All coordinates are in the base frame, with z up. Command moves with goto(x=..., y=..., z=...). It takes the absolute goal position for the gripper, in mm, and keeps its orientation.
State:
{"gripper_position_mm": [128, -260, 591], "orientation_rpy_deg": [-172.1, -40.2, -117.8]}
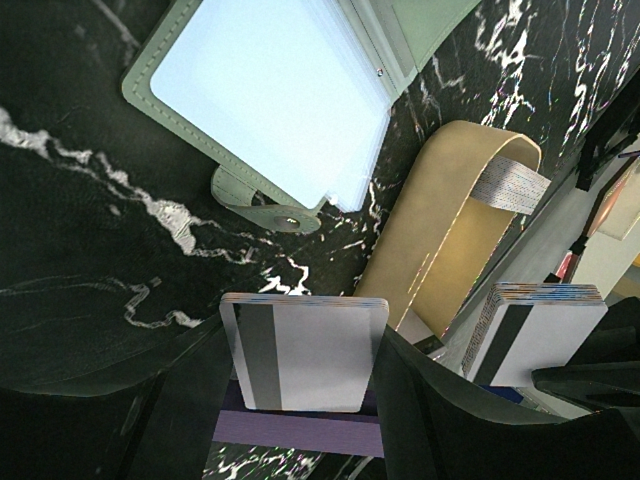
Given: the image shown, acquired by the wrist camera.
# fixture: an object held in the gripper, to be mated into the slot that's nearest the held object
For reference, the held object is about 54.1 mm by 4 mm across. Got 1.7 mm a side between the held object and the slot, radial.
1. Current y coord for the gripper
-260
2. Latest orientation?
[-172.1, -40.2, -117.8]
